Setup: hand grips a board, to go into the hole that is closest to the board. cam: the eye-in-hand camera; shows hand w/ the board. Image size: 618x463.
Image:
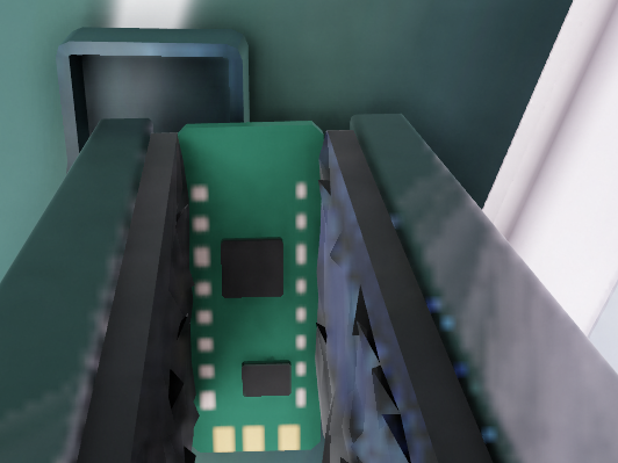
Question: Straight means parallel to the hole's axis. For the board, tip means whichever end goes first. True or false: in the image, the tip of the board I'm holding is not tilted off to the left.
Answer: False

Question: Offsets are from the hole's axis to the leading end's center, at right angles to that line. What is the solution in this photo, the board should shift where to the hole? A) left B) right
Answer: A

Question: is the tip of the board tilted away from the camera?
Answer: yes

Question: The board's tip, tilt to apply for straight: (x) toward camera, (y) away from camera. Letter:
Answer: x

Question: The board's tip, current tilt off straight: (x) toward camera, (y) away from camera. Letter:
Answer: y
